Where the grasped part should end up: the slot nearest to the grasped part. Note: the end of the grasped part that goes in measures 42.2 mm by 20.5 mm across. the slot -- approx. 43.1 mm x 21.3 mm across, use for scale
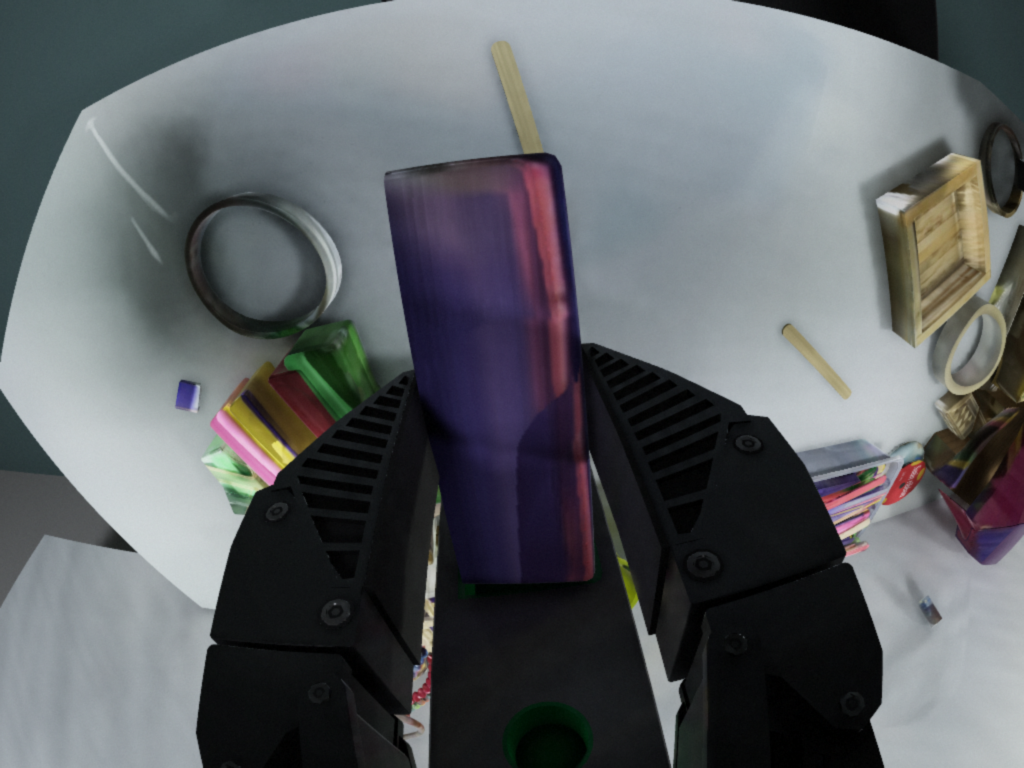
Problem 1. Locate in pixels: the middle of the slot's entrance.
x=527, y=563
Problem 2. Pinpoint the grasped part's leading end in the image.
x=529, y=564
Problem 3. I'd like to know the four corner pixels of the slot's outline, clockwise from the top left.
x=465, y=546, x=585, y=530, x=596, y=579, x=465, y=595
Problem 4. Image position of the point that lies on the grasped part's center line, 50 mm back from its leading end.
x=512, y=441
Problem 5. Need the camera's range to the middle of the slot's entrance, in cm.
15.9 cm
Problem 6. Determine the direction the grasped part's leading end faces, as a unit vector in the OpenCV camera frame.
[0.11, 0.89, 0.44]
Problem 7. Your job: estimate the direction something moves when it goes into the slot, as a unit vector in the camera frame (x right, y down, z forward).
[0.12, 0.85, 0.52]
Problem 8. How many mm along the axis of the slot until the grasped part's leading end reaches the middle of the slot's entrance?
2 mm
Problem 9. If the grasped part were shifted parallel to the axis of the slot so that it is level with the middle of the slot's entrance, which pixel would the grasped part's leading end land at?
x=529, y=567
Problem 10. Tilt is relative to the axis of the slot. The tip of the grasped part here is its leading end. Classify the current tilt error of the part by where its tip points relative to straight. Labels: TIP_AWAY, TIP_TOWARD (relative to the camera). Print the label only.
TIP_TOWARD
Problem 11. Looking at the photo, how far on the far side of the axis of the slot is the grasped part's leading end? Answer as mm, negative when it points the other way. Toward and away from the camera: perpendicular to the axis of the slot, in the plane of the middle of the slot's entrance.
-2
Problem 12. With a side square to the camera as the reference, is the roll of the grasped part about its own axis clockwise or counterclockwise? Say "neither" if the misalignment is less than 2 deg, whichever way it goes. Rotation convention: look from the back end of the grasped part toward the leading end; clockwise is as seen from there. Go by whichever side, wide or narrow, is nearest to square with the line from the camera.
clockwise
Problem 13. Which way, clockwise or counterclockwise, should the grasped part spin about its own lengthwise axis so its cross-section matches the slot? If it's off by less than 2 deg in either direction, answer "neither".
counterclockwise
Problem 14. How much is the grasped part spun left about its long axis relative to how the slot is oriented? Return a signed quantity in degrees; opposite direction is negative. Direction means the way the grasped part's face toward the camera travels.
6
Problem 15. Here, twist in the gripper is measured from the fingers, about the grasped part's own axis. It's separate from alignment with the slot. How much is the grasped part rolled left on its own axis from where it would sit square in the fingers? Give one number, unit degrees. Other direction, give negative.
6
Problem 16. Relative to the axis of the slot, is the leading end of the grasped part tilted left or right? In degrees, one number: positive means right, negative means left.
-1
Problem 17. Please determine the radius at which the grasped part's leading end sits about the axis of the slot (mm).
2 mm
